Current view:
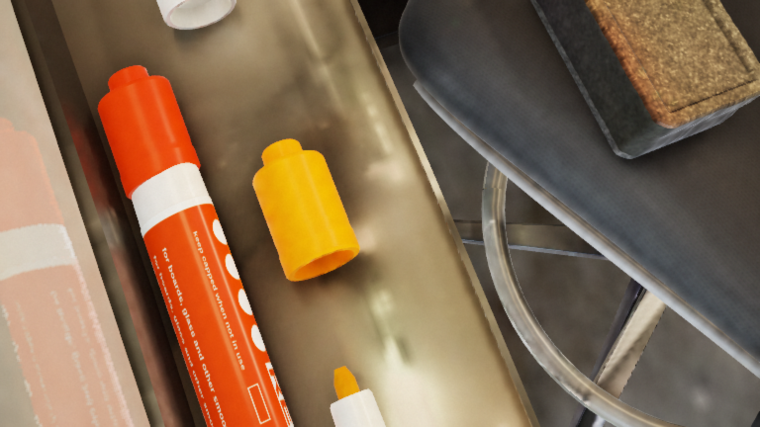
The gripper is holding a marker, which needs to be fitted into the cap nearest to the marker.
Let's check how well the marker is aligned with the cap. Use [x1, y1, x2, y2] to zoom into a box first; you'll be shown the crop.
[160, 190, 380, 410]
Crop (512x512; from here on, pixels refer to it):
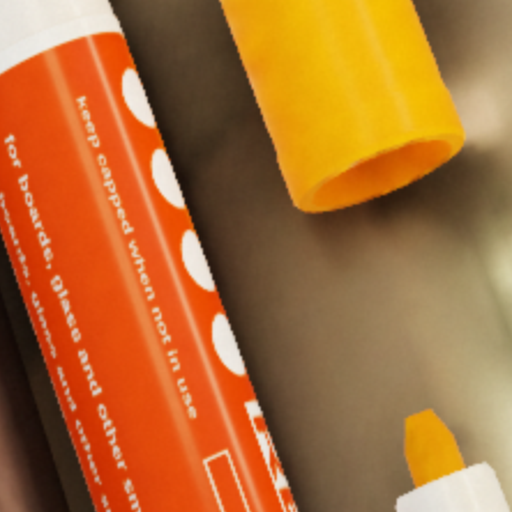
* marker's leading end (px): (417, 414)
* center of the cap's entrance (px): (382, 173)
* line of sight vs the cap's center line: 76 degrees
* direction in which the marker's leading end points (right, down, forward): [-0.38, -0.89, 0.27]
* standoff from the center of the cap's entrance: 23 mm
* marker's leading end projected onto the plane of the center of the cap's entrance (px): (326, 186)
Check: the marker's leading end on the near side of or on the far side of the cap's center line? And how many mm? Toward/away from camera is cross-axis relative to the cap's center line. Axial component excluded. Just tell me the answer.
4 mm to the near side
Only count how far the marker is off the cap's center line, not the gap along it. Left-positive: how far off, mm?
5 mm
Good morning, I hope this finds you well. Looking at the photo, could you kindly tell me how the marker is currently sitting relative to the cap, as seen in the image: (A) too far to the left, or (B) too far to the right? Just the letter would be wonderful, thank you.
A
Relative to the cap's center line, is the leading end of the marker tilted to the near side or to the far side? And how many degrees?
0 degrees
